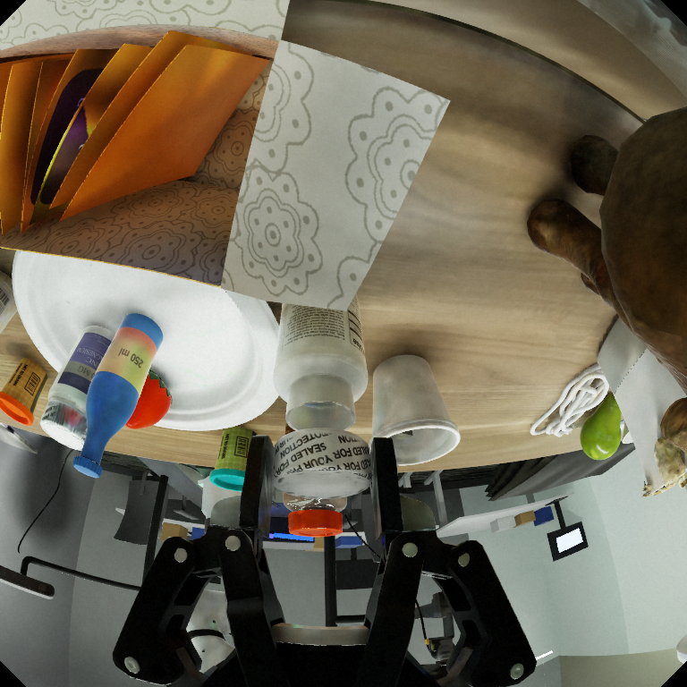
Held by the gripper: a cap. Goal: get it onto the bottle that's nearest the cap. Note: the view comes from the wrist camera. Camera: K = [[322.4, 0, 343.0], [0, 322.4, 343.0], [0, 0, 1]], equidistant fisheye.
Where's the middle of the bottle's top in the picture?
(320, 420)
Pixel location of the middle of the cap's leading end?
(321, 448)
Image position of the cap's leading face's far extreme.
(322, 466)
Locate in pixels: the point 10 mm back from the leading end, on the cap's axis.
(321, 470)
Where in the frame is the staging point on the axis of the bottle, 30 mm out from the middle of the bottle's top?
(321, 484)
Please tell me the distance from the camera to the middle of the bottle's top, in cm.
14.4 cm
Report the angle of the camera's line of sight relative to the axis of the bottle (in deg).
59.9
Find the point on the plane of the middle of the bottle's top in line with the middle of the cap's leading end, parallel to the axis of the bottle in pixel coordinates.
(321, 417)
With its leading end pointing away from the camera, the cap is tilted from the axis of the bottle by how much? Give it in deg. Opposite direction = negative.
0.5
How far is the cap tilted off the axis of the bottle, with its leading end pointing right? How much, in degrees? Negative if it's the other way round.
0.6
